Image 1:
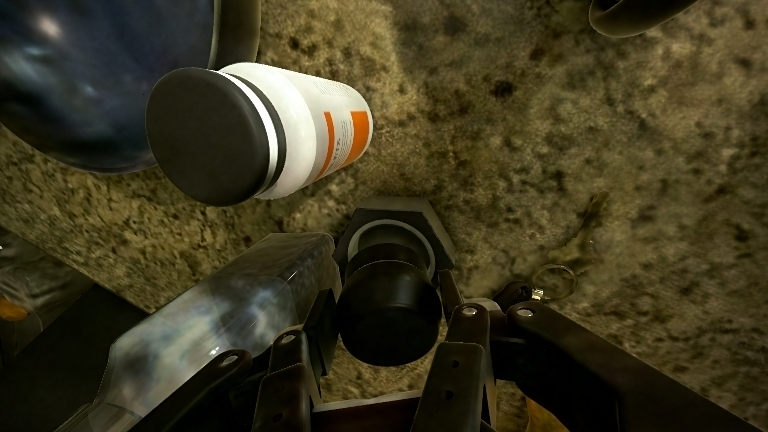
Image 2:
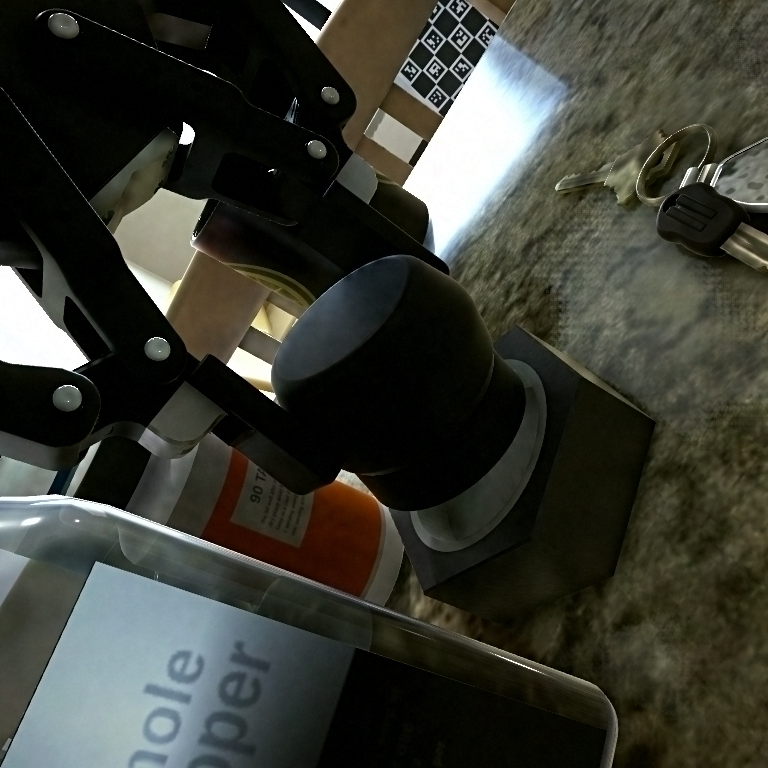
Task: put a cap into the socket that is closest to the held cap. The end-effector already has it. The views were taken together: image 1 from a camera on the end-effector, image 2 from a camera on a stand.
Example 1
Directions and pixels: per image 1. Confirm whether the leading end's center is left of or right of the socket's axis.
Right
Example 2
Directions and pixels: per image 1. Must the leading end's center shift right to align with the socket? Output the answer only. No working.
No
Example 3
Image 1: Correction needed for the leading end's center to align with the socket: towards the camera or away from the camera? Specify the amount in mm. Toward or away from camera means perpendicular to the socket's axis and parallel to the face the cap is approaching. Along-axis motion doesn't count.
Towards, 3 mm
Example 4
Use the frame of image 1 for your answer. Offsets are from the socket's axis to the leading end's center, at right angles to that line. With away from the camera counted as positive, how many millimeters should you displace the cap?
-3 mm
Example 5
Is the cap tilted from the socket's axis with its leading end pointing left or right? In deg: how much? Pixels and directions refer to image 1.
Left, 18 degrees
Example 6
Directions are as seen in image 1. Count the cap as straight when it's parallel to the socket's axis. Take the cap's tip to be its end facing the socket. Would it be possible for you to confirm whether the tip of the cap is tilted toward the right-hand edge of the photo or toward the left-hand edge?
It is tilted toward the left-hand edge.
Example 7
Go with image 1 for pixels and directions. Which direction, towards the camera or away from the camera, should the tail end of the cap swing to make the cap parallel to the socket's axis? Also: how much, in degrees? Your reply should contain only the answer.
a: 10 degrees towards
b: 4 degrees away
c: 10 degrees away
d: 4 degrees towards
d
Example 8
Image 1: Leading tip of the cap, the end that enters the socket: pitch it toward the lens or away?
Away
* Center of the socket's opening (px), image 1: (389, 261)
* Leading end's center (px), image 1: (386, 276)
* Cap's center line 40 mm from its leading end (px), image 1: (390, 335)
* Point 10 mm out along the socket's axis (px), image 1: (386, 269)
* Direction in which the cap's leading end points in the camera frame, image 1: [-0.04, -0.50, 0.86]
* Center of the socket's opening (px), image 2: (471, 451)
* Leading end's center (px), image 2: (443, 433)
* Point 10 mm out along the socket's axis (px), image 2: (442, 436)
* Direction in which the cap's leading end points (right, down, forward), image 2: [0.60, 0.65, 0.46]
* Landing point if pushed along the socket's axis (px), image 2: (478, 451)
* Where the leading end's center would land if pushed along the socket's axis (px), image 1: (390, 265)
